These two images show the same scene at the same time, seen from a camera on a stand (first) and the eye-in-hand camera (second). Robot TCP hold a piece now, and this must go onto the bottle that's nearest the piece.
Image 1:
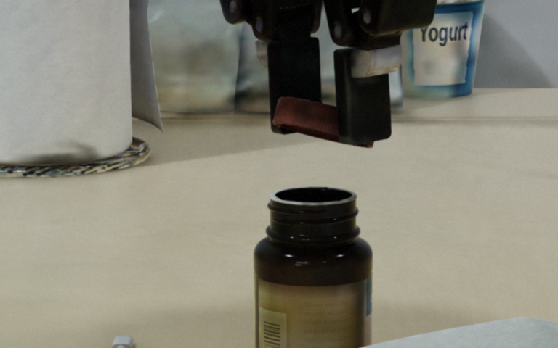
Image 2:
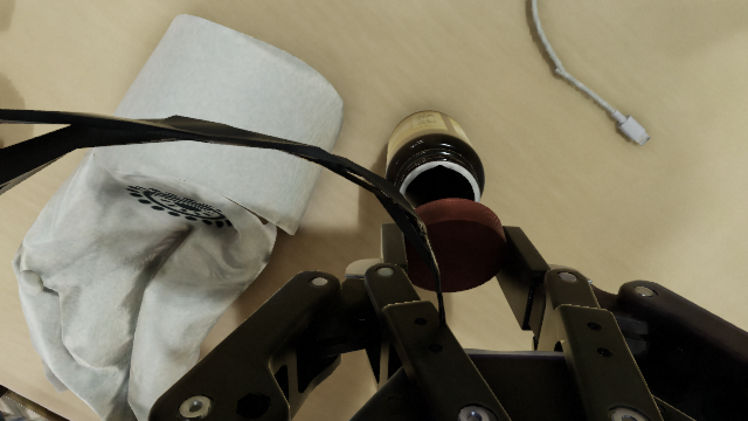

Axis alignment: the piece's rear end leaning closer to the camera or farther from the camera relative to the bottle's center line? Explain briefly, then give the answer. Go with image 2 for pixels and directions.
If it were straight, the piece would be seen about 27° from end-on
It's seen about 46° from end-on
Its rear end leans 46 - 27 = 19° farther from the camera, so its leading end points closer to the camera
Answer: farther
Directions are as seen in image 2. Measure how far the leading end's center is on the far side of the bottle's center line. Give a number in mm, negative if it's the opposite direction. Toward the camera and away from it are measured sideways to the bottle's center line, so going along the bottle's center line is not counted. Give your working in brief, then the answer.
Image 2: leading end at (448, 238), bottle at (438, 200)
Image 1: leading end at (322, 135), bottle at (313, 194)
Let g be the gap along the axis, d the offset away from image 2's camera, and s the offset to the right in image 2
s ≈ 0.3 mm
In image 2 it looks 14.9 mm out along the axis: 0.38 g + 0.93 d = 14.9
In image 1 it looks 23.6 mm out along the axis: 0.98 g + 0.16 d + 0.12 s = 23.6
Solving: g = 23.0 mm, d = 6.6 mm
Answer: 6.6
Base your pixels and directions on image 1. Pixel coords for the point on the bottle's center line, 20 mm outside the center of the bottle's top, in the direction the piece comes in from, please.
(313, 145)
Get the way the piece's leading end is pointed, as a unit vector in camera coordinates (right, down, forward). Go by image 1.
[-0.24, 0.97, -0.05]
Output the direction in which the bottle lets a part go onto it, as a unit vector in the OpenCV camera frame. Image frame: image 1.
[0.00, 0.98, 0.19]
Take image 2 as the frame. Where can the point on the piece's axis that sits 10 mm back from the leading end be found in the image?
(451, 257)
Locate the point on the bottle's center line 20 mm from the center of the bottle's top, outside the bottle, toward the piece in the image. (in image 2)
(443, 219)
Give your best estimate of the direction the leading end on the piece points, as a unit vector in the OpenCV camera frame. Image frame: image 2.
[0.02, -0.67, 0.74]
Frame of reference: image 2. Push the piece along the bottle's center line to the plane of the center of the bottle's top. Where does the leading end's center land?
(442, 214)
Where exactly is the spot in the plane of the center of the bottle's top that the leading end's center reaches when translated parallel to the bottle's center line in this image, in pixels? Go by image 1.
(322, 192)
